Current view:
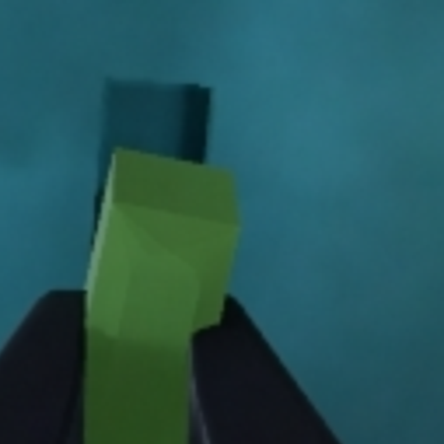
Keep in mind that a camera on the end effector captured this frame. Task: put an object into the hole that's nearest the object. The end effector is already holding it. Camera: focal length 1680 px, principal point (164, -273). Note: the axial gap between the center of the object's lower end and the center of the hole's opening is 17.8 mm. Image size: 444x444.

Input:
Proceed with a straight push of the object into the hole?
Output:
No. Roll the object 7 degrees counterclockwise, as seen from its tail end. Then slide it straight in.
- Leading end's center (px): (148, 273)
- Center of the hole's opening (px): (151, 188)
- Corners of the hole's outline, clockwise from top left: (104, 78), (215, 86), (197, 298), (87, 290)
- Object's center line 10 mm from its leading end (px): (149, 342)
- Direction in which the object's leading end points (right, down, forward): [-0.01, -0.09, 1.00]
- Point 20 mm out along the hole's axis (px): (149, 292)
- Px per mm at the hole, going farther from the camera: 12.7
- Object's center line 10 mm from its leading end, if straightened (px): (148, 337)
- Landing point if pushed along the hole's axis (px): (150, 184)
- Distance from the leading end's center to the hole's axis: 0.4 mm
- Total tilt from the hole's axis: 2 degrees
